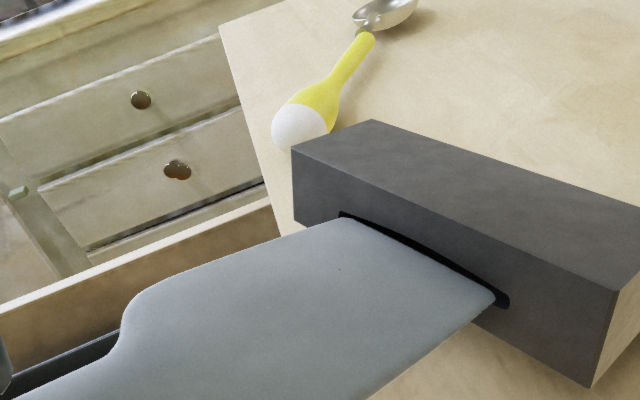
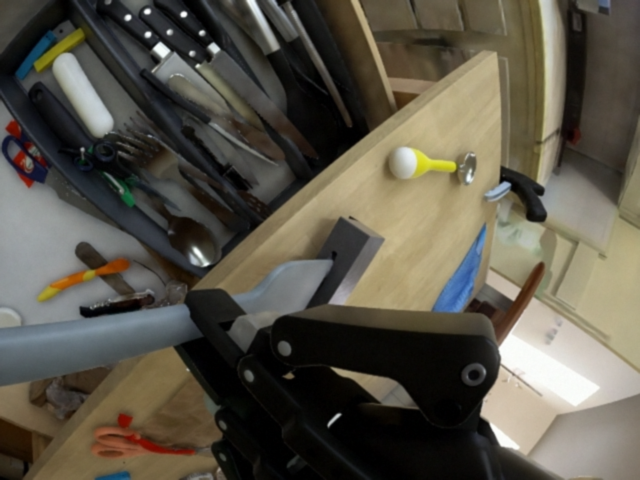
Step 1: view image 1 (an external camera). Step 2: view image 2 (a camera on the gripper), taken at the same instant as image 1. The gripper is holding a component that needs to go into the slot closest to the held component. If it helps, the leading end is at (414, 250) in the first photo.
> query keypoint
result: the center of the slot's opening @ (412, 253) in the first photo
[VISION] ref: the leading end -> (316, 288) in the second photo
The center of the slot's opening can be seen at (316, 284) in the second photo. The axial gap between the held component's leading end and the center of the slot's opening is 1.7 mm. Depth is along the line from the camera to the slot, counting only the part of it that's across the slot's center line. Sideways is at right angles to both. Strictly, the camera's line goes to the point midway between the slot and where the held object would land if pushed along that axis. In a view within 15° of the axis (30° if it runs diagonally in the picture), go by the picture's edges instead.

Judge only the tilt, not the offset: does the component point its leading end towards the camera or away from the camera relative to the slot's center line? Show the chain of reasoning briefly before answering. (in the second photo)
If it were straight, the component would be seen about 31° from end-on
It's seen about 29° from end-on
Its back end leans 31 - 29 = 2° towards the camera, so its leading end points away from the camera
Answer: Away
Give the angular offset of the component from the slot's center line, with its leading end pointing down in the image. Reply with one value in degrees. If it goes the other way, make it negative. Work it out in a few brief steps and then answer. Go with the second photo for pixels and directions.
Leading end at (316, 288)
50 mm back along its center line: (278, 299)
If it were straight, that would be at (275, 297)
The difference has a component of 3.1 px down in the image
At about 1.63 px/mm, that's 3.1 / 1.63 = 1.9 mm
Its back end leans asin(1.9 / 50) = 2° that way, so its leading end points up in the image
Answer: -2
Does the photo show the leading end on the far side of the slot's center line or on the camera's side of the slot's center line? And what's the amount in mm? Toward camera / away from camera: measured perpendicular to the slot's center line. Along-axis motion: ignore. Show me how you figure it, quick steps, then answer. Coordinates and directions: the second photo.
The second photo: leading end at (316, 288), slot at (316, 284)
The first photo: leading end at (414, 250), slot at (412, 253)
Let g be the gap along the axis, d the offset away from the second photo's camera, and s the offset downward in the second photo
s ≈ 3.1 mm
In the second photo it looks 0.3 mm out along the axis: 0.51 g + 0.86 d - 0.01 s = 0.3
In the first photo it looks -0.8 mm out along the axis: 0.75 g - 0.67 s = -0.8
Solving: g = 1.7 mm, d = -0.6 mm
Answer: 0.6 mm to the camera's side
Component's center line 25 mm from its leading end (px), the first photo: (349, 284)
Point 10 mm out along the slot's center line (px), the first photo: (389, 267)
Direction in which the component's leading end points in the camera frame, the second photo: [0.45, 0.02, 0.89]
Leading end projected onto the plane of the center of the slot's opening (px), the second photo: (317, 288)
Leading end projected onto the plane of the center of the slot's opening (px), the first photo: (418, 248)
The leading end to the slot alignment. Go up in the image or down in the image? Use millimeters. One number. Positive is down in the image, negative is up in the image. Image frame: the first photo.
0.6
